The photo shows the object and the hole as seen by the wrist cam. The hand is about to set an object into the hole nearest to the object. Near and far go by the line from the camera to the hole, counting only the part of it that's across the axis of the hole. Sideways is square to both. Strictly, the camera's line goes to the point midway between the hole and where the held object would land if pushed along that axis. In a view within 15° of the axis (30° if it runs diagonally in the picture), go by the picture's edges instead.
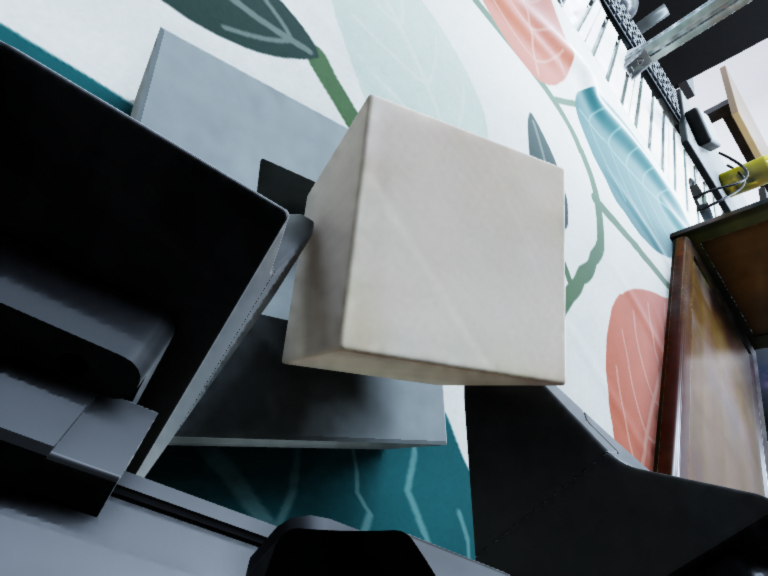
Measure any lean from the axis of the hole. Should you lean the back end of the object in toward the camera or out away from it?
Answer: away
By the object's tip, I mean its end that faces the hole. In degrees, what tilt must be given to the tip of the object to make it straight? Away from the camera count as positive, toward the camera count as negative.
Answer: -19°
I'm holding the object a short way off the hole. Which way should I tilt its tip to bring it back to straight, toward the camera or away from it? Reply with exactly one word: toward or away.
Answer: toward
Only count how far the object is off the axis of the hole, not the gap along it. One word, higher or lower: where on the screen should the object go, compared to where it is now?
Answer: higher
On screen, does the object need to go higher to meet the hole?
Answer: Yes
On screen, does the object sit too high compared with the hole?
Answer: No
